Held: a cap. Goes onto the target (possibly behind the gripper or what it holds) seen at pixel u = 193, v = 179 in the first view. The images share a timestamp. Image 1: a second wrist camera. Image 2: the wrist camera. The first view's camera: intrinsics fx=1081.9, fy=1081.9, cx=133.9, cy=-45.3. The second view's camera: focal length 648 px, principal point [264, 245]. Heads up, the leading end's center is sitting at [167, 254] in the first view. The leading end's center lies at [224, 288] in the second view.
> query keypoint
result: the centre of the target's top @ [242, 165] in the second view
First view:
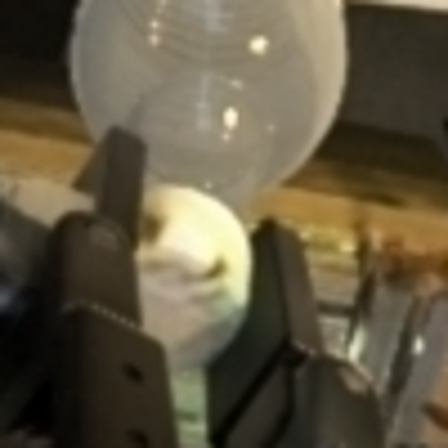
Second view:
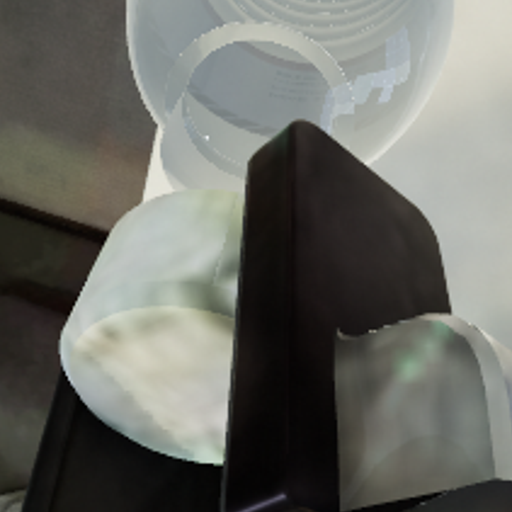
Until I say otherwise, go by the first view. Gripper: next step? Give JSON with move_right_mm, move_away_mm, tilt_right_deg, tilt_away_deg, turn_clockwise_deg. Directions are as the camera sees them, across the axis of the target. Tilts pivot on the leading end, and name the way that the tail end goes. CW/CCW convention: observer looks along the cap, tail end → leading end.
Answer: {"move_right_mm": 2.8, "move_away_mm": 2.1, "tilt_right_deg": 1, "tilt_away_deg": 1, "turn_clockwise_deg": 0}
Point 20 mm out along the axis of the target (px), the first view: [185, 245]
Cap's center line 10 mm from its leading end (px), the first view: [161, 293]
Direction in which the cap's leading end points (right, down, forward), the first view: [0.13, -0.36, 0.92]
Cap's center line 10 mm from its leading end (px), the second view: [205, 361]
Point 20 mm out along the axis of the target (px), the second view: [211, 262]
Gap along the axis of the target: 26.0 mm
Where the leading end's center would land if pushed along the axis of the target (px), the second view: [262, 155]
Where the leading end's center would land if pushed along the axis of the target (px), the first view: [179, 167]
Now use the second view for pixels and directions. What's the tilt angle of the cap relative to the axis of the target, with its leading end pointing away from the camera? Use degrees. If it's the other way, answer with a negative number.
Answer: +1
